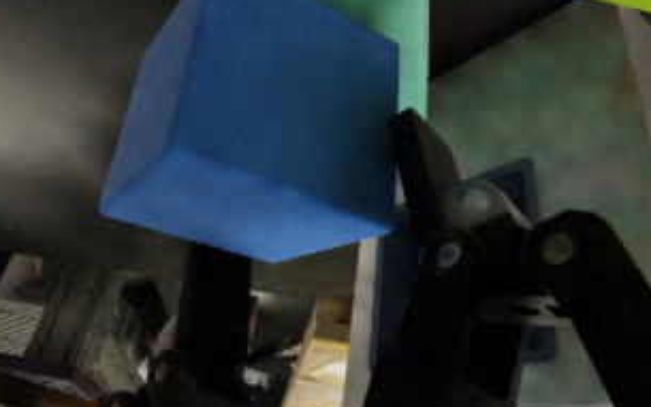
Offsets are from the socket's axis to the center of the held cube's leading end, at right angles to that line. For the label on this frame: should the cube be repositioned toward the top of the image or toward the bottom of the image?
Bottom

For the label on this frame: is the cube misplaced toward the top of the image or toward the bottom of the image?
Top

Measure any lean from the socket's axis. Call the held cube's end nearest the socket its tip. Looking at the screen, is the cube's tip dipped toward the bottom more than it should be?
No

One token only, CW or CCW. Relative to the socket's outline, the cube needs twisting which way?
CCW

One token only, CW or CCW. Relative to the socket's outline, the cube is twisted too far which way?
CW

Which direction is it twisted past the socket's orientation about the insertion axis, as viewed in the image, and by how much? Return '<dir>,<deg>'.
clockwise,6
